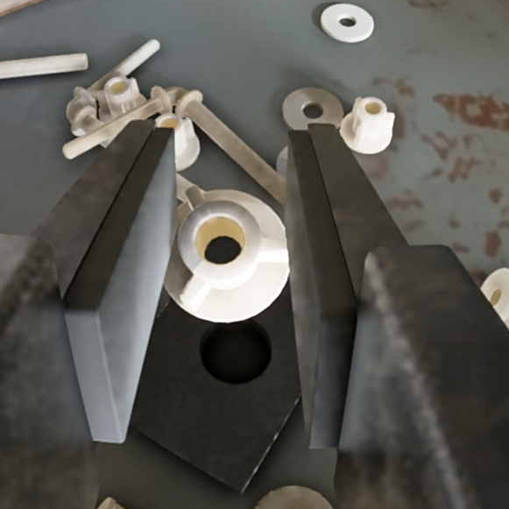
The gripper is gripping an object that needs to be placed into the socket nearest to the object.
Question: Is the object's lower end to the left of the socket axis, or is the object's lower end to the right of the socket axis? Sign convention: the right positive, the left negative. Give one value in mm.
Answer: 0.3
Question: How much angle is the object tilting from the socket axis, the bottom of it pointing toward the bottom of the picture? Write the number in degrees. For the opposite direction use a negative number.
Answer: -17
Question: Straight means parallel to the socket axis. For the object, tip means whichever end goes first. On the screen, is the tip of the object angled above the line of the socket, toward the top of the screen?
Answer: Yes
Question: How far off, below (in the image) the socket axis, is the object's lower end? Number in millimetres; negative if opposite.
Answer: 7.6
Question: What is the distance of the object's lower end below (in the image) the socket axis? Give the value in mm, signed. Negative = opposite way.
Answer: 7.6
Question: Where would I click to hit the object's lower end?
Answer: [223, 256]
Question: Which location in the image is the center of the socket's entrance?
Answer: [235, 349]
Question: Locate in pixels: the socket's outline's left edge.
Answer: [198, 347]
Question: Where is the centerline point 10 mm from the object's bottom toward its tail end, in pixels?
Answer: [221, 248]
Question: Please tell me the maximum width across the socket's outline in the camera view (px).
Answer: 73
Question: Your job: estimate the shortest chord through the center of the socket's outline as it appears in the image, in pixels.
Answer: 68
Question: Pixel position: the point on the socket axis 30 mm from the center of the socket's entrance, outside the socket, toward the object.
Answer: [233, 323]
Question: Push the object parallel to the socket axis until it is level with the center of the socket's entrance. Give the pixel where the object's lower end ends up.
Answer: [235, 370]
